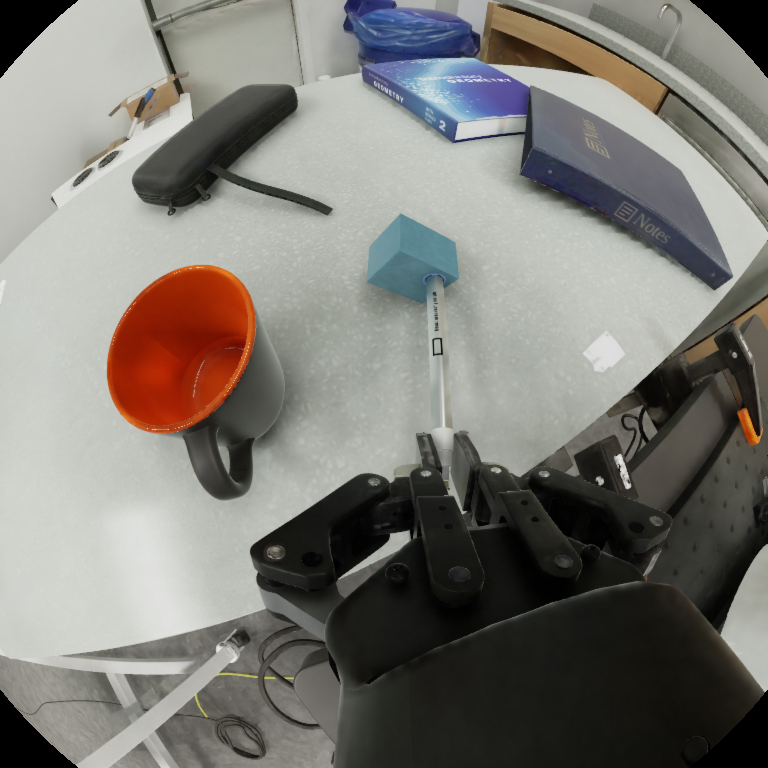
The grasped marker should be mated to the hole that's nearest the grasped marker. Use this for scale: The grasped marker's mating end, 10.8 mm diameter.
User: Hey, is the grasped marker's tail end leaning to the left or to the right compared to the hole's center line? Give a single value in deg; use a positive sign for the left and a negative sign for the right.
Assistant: -1
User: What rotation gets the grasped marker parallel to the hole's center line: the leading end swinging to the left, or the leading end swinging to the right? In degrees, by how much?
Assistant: right, 1°
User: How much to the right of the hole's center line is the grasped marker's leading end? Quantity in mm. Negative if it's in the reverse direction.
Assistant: 0
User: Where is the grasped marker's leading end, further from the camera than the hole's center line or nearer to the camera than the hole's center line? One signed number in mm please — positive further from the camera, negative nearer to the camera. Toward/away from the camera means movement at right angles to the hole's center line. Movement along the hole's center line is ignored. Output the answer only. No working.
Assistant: -3
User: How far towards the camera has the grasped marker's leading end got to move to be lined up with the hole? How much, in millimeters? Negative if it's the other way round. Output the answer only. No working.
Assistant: -3
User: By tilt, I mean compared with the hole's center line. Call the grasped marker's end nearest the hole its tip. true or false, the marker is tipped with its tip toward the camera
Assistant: false
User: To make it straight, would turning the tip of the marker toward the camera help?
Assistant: Yes
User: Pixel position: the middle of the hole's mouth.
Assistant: (434, 280)
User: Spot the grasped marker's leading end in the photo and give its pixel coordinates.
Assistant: (434, 279)
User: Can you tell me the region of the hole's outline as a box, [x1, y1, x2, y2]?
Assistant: [424, 274, 444, 286]
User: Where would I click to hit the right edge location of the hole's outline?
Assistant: (444, 280)
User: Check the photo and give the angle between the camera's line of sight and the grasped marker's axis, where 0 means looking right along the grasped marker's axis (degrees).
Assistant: 47°
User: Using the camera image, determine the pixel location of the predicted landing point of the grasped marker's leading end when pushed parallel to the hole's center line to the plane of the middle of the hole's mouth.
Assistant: (434, 277)
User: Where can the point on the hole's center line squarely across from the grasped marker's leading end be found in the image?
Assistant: (434, 282)
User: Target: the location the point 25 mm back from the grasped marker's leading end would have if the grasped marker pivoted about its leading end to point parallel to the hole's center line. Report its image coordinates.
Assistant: (435, 313)
